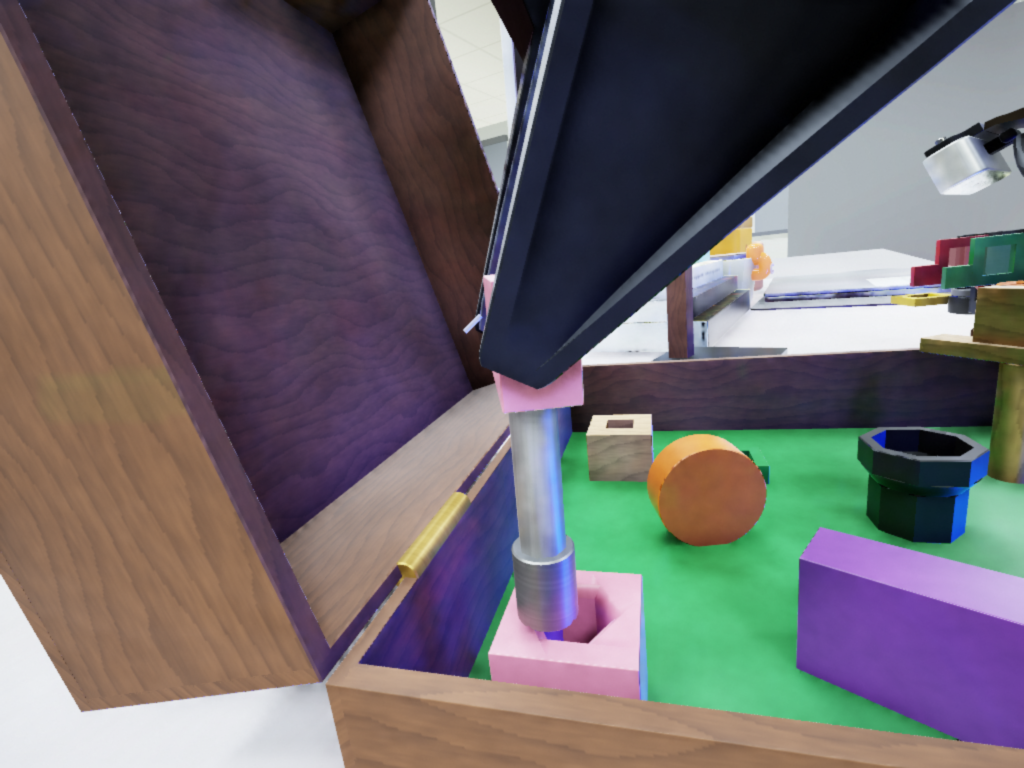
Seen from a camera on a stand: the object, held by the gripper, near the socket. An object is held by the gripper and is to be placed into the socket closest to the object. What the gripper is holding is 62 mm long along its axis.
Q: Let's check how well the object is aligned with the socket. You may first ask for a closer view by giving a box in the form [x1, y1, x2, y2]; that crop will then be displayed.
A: [310, 408, 670, 768]
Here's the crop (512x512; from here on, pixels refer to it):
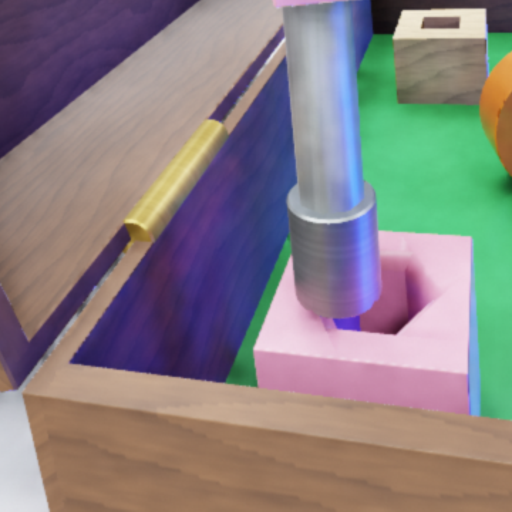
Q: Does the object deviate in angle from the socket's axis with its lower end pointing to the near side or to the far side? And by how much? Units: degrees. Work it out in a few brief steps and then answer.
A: Lower end at (338, 289)
30 mm back along its center line: (321, 77)
If it were straight, that would be at (316, 77)
The difference has a component of 0.8 px to the near side
At about 3.17 px/mm, that's 0.8 / 3.17 = 0.3 mm
Its tail end leans asin(0.3 / 30) = 1° that way, so its lower end points to the far side
=> far side, 1°
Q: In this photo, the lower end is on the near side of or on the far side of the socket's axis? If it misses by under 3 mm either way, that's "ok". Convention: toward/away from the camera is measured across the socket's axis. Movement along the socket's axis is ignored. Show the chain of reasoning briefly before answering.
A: Lower end at (338, 289), socket at (372, 287)
Gap along the axis ≈ 2.0 mm
Pushed straight in, it lands at (339, 302)
Its miss has a component of 12.5 px to the near side
Scale that way ≈ 5.11 px/mm
Offset = 12.5 / 5.11 = 2.4 mm
=> ok
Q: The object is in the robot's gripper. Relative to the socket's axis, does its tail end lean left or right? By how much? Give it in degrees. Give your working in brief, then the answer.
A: Lower end at (338, 289)
30 mm back along its center line: (321, 77)
If it were straight, that would be at (316, 77)
The difference has a component of 5.9 px right
At about 8.2 px/mm, that's 5.9 / 8.2 = 0.7 mm
Its tail end leans asin(0.7 / 30) = 1° that way, so its lower end points left
=> right, 1°
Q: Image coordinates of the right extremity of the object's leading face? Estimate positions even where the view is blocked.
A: (381, 286)
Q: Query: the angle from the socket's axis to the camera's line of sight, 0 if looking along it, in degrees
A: 52°
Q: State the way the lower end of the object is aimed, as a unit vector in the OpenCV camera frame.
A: [0.08, 0.97, 0.24]
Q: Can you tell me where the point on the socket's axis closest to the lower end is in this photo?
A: (371, 274)
